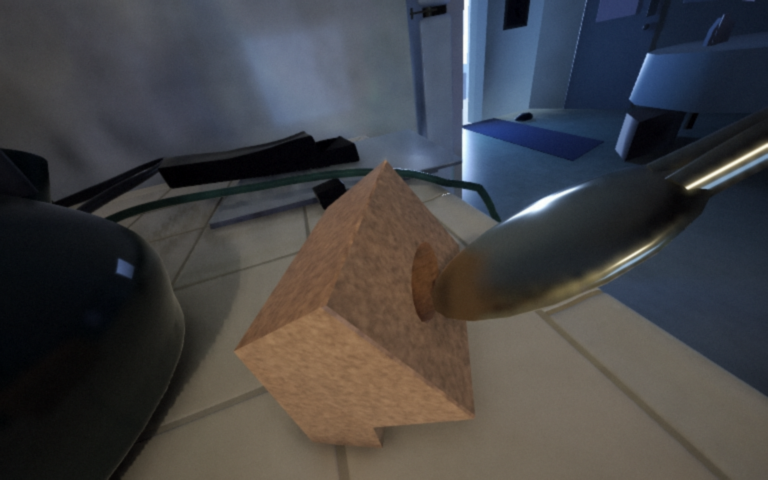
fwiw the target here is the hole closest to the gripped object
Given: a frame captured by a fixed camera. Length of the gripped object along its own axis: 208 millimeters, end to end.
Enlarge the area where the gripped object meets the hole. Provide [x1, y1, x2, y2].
[308, 20, 768, 480]
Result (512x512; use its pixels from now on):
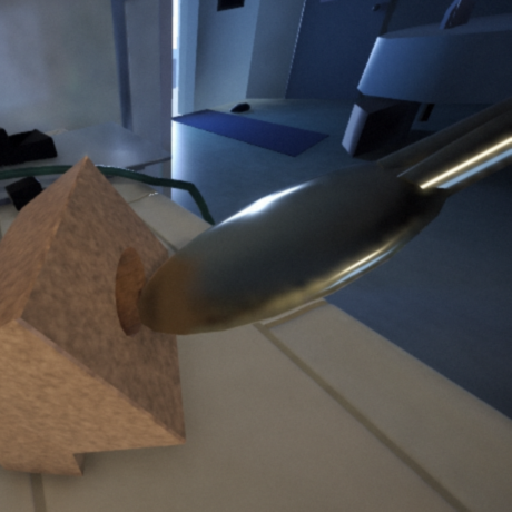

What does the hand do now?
Swing the gripped object's tail end 4.5° down in the image and 3.6° farther from the camera, pivoting on its leading end. Shift the gripped object 6.6 mm up in the image and 3.3 mm farther from the camera. Then push it straight in.

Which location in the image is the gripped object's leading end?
[137, 309]

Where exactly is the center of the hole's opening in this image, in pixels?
[131, 285]

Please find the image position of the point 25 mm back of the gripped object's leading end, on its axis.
[224, 266]

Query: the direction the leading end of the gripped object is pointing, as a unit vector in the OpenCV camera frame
[-0.66, 0.51, 0.55]

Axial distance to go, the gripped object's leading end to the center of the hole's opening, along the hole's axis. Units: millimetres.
0.1 mm

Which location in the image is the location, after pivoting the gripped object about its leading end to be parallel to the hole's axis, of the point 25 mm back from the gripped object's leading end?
[230, 273]

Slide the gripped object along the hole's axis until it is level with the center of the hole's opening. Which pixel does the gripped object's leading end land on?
[136, 310]

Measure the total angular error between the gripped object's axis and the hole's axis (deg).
5.8
